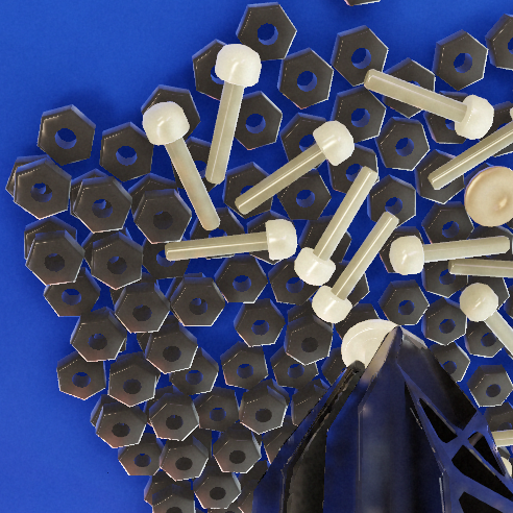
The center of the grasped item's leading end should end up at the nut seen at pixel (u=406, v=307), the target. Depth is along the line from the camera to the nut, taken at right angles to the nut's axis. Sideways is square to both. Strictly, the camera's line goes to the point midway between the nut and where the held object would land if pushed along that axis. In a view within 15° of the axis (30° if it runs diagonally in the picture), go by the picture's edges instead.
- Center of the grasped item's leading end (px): (376, 346)
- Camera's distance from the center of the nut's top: 15.2 cm
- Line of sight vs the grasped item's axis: 39.6°
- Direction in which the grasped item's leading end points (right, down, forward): [0.04, -0.64, 0.77]
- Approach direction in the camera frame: [-0.19, -0.49, 0.85]
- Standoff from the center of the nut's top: 0.7 cm
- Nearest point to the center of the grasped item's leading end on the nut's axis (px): (417, 327)
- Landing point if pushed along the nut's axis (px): (367, 326)
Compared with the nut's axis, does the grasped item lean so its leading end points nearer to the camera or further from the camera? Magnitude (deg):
Nearer, 3.8°
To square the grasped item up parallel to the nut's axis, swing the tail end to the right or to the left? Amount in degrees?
Right, 15.9°
